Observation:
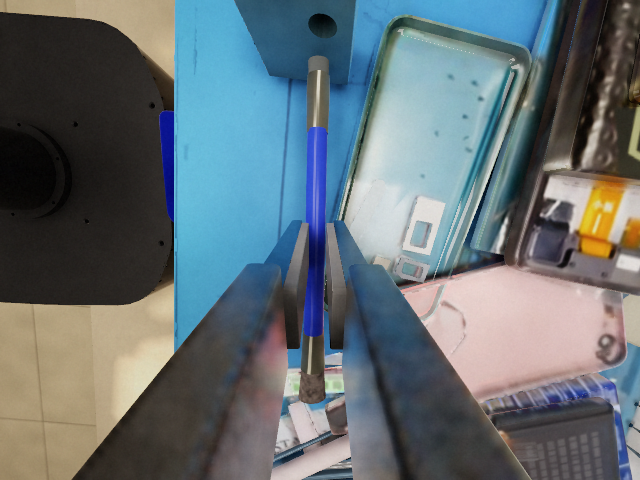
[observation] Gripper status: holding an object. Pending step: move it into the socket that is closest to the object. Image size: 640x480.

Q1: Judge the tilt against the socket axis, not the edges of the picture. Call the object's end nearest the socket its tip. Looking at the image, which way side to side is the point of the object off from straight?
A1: Left
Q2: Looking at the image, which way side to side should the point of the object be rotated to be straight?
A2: Right
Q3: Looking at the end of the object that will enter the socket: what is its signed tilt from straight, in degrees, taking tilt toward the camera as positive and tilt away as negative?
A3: -2.8°
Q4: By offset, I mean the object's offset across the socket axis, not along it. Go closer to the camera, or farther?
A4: Closer.
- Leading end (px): (318, 61)
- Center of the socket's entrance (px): (322, 26)
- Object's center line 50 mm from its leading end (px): (316, 187)
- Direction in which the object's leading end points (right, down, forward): [0.02, -0.99, -0.10]
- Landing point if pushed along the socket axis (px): (321, 41)
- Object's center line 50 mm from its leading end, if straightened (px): (301, 186)
